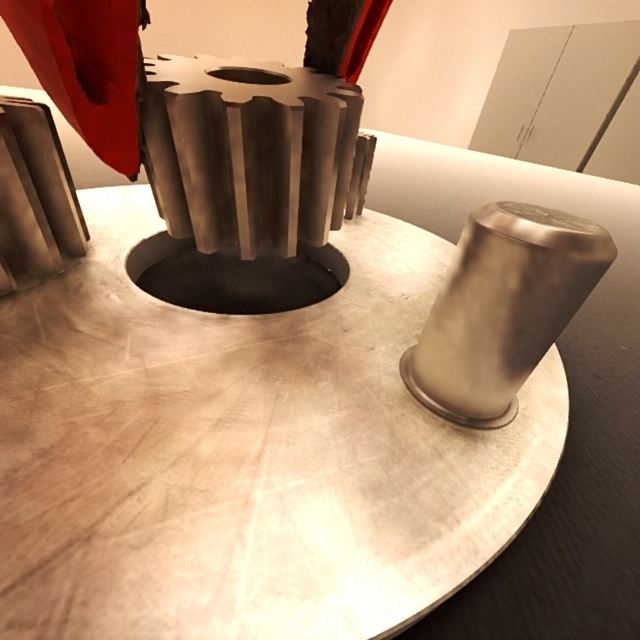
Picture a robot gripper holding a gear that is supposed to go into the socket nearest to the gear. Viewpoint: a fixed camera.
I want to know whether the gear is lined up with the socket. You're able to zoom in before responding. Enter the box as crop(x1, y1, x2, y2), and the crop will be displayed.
crop(60, 40, 430, 410)
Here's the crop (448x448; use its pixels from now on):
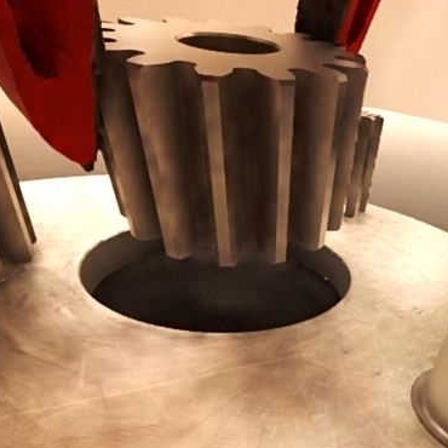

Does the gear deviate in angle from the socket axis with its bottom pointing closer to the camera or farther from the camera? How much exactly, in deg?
farther, 11 degrees

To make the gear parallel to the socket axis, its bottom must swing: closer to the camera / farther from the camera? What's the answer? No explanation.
closer

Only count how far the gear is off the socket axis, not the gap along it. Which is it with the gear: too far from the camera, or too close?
Too far from the camera, 5.3 mm.

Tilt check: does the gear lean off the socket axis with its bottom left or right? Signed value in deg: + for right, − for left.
3

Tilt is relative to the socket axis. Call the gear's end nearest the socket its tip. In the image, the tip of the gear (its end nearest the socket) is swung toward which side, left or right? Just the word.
right

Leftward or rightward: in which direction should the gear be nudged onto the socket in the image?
Leftward

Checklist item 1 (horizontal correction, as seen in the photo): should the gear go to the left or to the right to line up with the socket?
Left

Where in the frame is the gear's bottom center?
(237, 205)

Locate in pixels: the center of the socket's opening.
(225, 260)

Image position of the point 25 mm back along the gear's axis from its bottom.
(229, 47)

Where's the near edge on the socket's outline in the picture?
(223, 332)

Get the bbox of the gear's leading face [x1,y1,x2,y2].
[121, 161, 341, 268]

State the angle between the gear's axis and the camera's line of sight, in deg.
63 degrees

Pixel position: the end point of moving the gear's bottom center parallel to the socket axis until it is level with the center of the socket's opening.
(237, 250)
